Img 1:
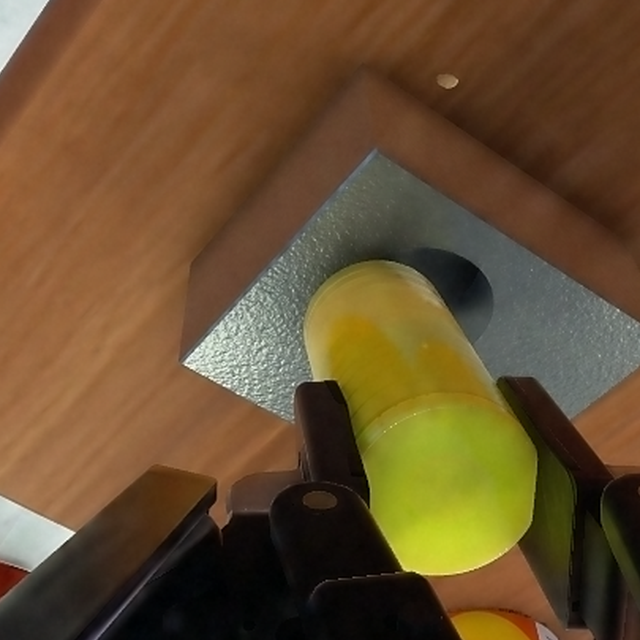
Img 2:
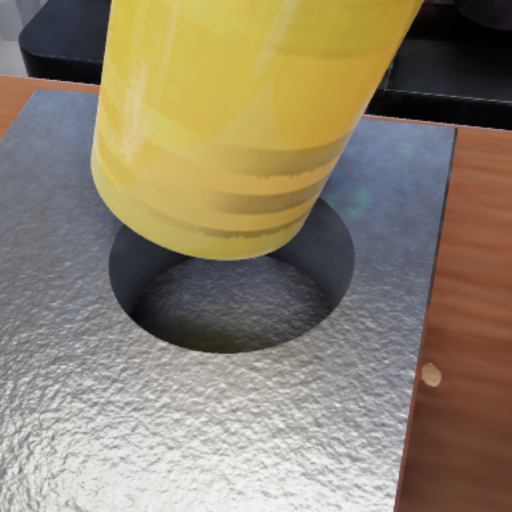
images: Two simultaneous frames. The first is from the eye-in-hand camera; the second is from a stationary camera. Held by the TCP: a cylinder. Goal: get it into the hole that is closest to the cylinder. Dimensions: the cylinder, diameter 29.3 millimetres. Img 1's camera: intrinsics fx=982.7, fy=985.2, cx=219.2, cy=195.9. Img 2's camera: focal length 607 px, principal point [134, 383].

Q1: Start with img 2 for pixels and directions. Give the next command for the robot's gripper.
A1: Tilt the cylinder's back end 18° left, pivoting on its leading end. Shift the cylinder 0.0032 m right and 0.0086 m to the near side. Then guide it straight in.
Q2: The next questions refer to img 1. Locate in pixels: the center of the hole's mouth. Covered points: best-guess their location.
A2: [416, 309]
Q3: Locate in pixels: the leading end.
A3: [374, 326]
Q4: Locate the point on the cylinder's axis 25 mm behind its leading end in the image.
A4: [398, 383]
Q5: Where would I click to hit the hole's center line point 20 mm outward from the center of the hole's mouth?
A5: [428, 376]
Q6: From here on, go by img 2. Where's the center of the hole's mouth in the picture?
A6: [227, 254]
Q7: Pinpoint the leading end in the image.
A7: [200, 180]
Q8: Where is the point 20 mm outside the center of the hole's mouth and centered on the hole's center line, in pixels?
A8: [226, 118]
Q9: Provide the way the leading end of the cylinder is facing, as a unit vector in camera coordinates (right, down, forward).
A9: [-0.17, 0.52, 0.83]
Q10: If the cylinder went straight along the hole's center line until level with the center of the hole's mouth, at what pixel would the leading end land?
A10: [202, 210]
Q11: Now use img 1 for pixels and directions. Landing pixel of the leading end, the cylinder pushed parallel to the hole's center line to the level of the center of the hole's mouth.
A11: [372, 309]
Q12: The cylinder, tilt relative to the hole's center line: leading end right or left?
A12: left
